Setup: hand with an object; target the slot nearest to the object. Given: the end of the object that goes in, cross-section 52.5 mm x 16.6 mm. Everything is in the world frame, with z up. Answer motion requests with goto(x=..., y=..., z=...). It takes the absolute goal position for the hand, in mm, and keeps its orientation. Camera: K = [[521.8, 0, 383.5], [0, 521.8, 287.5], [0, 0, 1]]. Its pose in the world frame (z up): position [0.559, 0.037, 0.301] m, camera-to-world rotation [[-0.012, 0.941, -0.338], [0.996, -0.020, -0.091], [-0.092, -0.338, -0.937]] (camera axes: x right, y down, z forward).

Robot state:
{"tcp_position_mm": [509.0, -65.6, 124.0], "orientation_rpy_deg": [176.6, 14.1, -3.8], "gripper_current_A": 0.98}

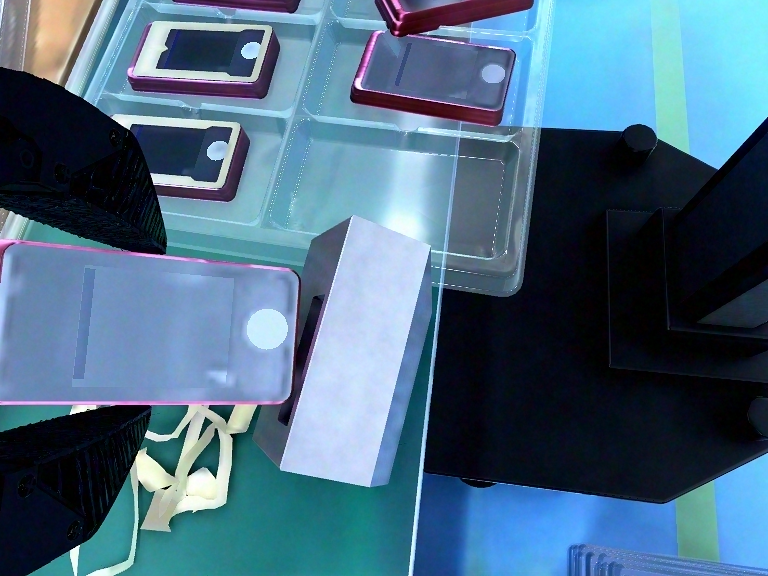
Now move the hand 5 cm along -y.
goto(x=509.0, y=-115.6, z=124.0)
